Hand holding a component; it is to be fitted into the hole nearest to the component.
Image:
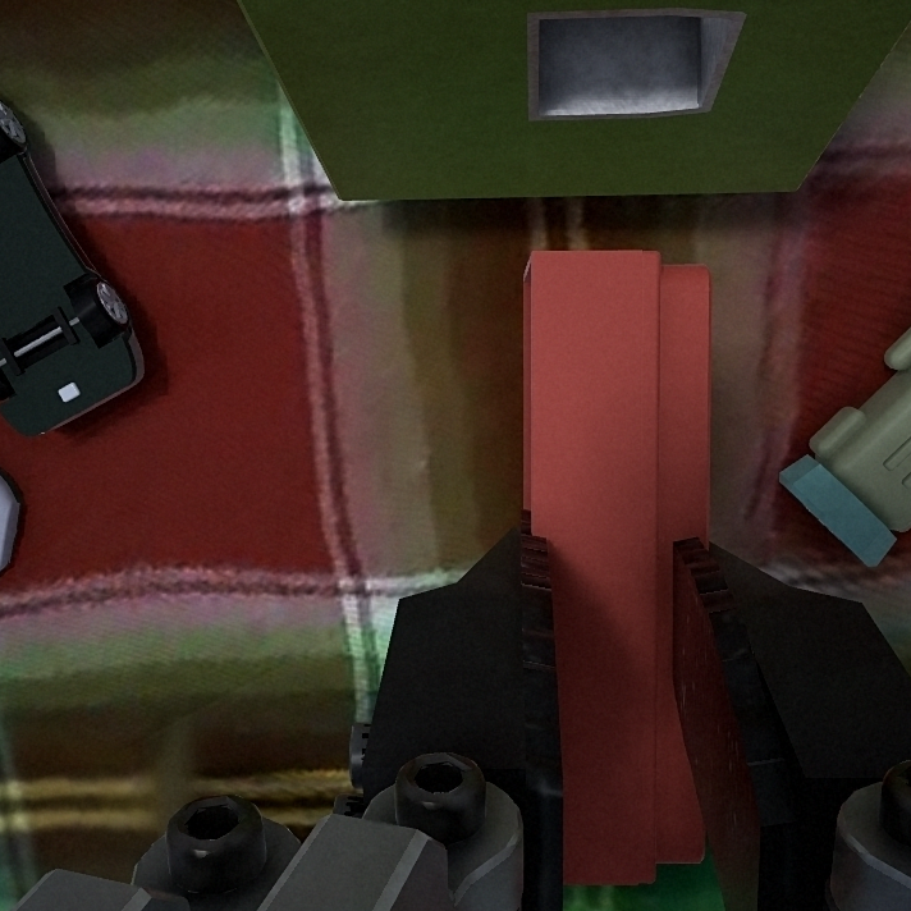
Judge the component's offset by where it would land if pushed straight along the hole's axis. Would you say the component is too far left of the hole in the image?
Yes
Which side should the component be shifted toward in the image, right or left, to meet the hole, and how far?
Right, 2 mm
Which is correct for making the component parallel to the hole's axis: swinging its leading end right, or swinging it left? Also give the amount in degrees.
Left, 1°
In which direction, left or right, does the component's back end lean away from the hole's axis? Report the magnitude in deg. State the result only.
Left, 1°
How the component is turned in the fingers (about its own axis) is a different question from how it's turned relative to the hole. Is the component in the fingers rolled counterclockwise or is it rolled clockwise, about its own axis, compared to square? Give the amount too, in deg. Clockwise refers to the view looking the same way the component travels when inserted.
Clockwise, 2°
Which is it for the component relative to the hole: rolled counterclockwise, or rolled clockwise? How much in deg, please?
Clockwise, 3°
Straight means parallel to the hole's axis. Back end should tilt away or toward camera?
toward
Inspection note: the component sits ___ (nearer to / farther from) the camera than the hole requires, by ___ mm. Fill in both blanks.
Nearer to, 2 mm
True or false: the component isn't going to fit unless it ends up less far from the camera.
False
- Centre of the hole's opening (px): (626, 69)
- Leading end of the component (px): (610, 264)
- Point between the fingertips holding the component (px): (597, 547)
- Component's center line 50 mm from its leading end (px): (607, 702)
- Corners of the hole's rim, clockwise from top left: (539, 19), (735, 13), (700, 111), (538, 115)
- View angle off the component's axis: 83°
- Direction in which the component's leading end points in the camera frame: [0.00, -1.00, -0.08]
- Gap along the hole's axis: 23 mm
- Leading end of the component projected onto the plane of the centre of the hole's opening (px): (608, 64)
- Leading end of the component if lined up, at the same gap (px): (628, 267)
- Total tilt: 9°
